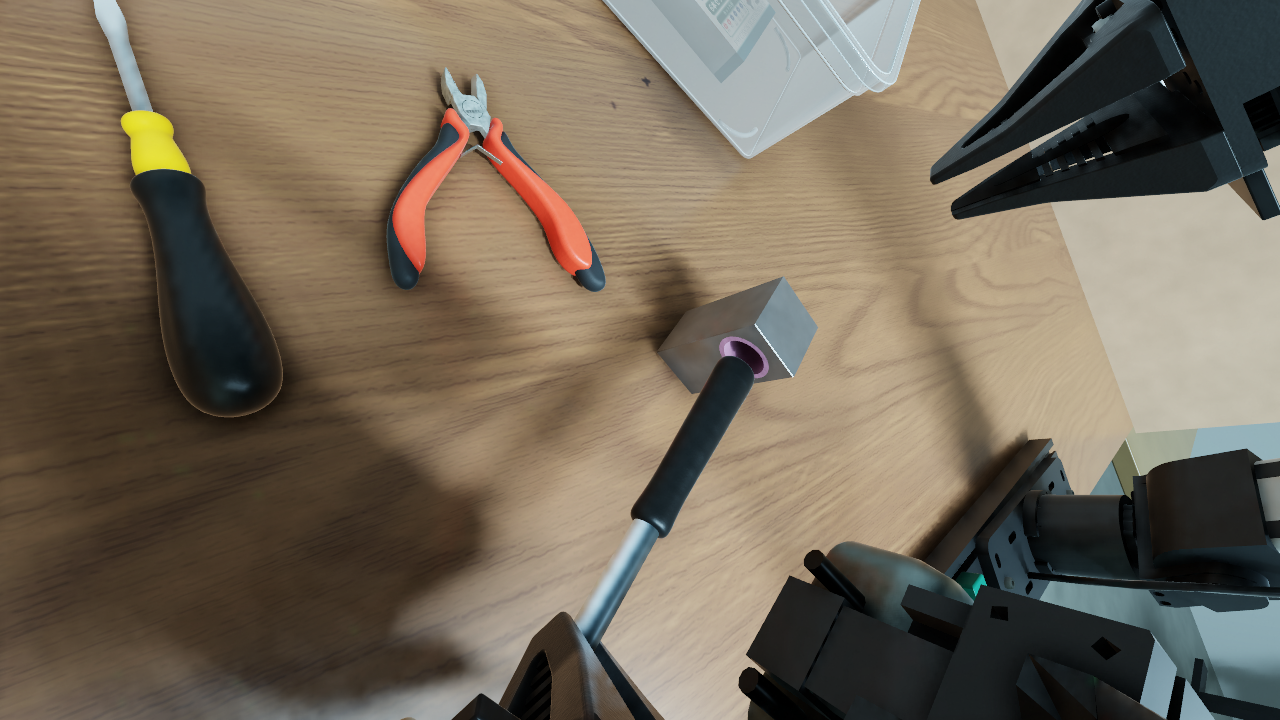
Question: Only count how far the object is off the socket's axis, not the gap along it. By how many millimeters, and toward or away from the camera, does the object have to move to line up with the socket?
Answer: 3.7 mm away from the camera.
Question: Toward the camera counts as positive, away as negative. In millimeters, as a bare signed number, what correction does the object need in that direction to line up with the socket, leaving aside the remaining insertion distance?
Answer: -3.7
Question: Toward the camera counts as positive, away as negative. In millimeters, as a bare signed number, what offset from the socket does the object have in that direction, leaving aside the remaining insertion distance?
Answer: 3.7
